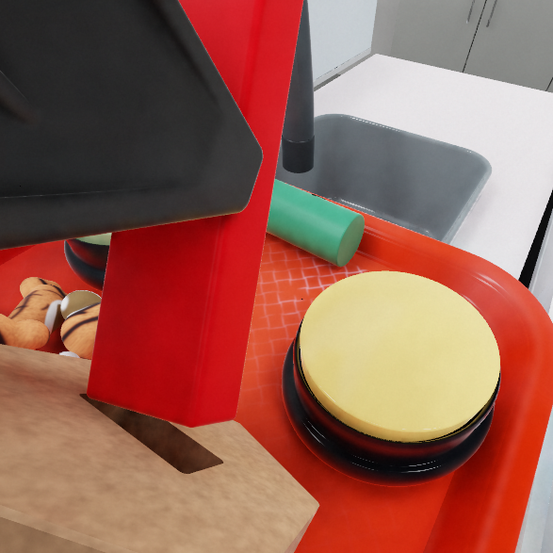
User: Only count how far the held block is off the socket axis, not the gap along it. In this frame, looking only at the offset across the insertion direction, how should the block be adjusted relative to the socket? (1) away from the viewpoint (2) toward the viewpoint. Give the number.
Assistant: 1
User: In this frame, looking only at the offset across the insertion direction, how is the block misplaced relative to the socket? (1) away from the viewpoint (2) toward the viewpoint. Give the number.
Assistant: 2
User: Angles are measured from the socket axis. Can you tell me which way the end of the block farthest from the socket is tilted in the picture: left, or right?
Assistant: Left
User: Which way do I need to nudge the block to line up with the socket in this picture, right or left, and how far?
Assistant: Right, 1 mm
